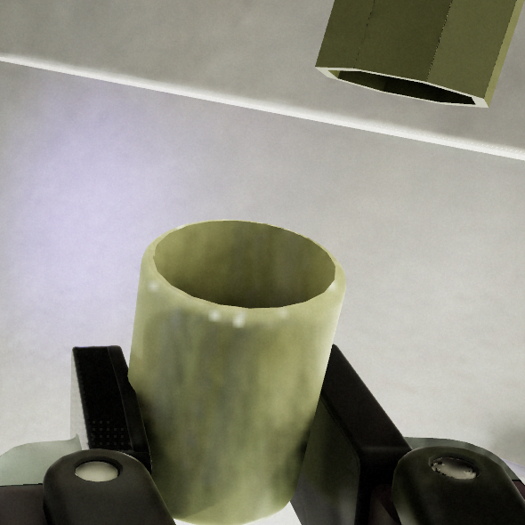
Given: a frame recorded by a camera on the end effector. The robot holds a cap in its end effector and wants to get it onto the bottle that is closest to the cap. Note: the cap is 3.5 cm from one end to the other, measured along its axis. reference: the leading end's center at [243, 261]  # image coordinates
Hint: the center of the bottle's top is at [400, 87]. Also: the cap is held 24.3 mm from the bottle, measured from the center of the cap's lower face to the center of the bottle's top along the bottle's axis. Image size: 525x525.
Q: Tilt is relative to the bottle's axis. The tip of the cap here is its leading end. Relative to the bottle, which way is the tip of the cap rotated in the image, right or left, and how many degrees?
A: Left, 6 degrees
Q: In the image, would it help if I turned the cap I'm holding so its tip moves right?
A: Yes
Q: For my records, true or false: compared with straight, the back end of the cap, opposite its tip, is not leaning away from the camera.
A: False
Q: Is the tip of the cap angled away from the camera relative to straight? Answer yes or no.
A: no
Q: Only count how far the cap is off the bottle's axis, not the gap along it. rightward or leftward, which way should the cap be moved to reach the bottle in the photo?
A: rightward
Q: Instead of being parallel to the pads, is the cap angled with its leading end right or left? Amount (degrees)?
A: 1° right
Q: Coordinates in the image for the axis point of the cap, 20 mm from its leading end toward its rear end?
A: [224, 391]
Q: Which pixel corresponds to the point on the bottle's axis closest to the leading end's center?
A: [339, 284]
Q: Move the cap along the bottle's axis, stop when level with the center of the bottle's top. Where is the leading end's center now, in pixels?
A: [301, 62]
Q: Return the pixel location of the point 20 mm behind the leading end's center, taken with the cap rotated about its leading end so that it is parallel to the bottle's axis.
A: [198, 413]
